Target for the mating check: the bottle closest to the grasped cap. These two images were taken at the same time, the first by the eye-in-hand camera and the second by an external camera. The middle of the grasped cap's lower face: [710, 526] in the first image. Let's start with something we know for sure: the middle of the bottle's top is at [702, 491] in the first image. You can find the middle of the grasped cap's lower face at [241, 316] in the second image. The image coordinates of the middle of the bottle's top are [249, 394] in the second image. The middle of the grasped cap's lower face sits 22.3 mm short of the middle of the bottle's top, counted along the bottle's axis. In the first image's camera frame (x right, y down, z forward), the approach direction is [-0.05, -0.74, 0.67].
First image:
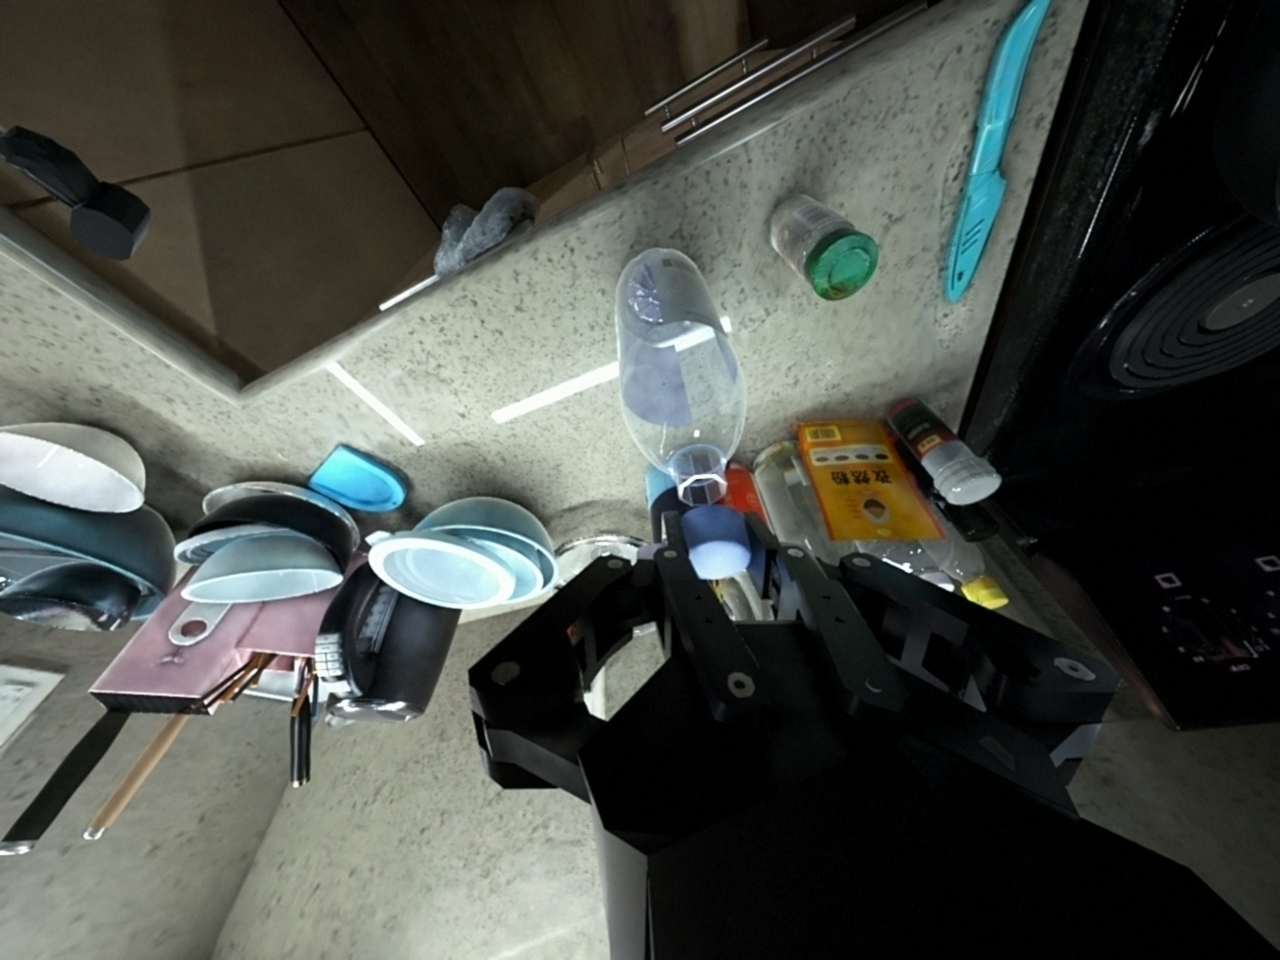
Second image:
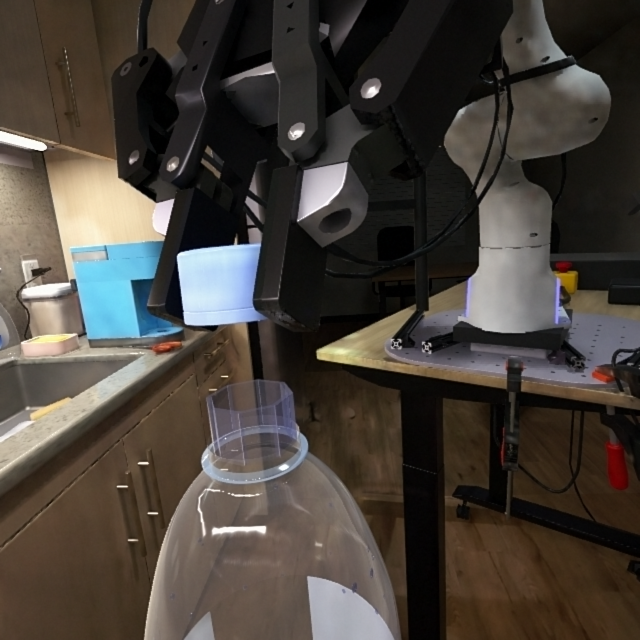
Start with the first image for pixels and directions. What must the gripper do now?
Swing the grasped cap's back end 2 deg to the right and 4 deg away from the viewer, pivoting on its leading end. Move the grasped cap 2 mm away from the viewer. Then slide it straight on.
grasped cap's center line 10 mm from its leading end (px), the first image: [713, 544]
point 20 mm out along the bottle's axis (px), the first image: [710, 524]
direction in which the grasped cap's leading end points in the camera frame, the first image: [0.00, -0.69, 0.72]
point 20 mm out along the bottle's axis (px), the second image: [241, 326]
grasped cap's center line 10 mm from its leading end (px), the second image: [237, 280]
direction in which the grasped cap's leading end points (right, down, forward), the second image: [0.10, 0.99, 0.13]
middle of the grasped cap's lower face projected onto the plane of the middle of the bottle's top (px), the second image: [250, 392]
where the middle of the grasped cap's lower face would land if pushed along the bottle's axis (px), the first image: [701, 489]

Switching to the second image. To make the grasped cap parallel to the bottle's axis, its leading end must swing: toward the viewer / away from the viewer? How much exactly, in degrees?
5 deg away

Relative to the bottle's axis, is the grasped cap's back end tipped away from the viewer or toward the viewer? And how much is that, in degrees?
5 deg away
